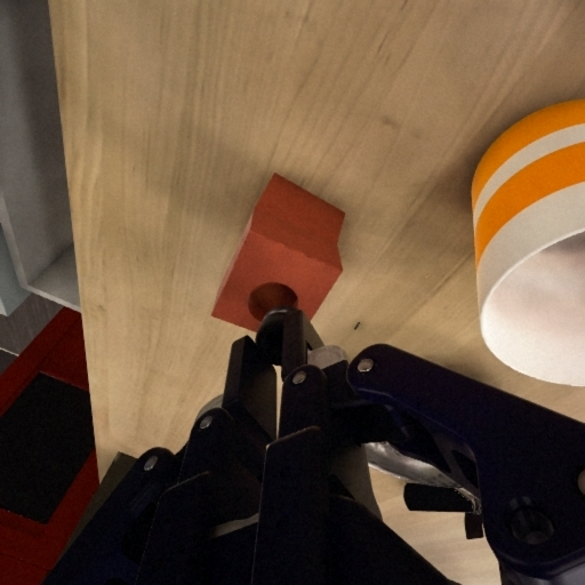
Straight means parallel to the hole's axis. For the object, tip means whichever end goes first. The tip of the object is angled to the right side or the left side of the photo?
It is angled to the right side.
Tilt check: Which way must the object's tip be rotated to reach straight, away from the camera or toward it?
The tip must be rotated 14° toward the camera.
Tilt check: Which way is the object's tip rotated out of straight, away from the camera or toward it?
The tip is rotated 14° away from the camera.
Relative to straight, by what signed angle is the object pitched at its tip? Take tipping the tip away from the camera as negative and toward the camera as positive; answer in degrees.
-14°
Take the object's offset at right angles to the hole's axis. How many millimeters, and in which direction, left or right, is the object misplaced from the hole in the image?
5.6 mm, right
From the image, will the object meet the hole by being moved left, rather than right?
Yes
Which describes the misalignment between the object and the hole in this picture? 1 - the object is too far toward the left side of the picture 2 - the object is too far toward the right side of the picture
2
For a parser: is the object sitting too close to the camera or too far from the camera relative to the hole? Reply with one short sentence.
It is too far from the camera.
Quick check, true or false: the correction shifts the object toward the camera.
True
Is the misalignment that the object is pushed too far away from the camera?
Yes
